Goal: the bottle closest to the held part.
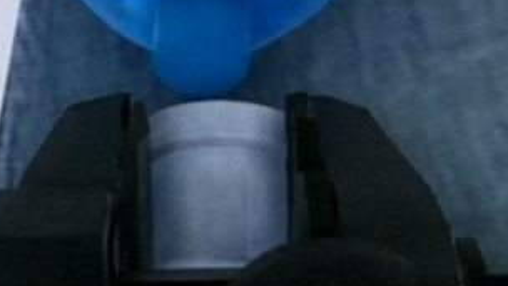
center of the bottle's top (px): (200, 63)
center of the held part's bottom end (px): (220, 130)
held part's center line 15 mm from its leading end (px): (219, 221)
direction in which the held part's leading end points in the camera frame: [-0.01, -0.90, 0.44]
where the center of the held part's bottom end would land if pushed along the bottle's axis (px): (220, 95)
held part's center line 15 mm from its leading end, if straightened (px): (219, 204)
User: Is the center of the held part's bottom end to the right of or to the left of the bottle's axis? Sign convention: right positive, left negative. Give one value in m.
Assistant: 0.003
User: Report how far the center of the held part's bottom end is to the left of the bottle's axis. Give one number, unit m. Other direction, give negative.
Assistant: -0.003
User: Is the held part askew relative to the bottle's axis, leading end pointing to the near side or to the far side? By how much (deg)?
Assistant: 21° to the near side
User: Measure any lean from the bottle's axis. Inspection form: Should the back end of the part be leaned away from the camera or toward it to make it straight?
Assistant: The back end should be leaned 21° toward the camera.
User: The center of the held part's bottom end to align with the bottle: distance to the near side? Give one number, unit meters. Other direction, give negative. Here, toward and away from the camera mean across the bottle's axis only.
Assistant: 0.007
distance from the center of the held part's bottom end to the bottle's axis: 0.008 m
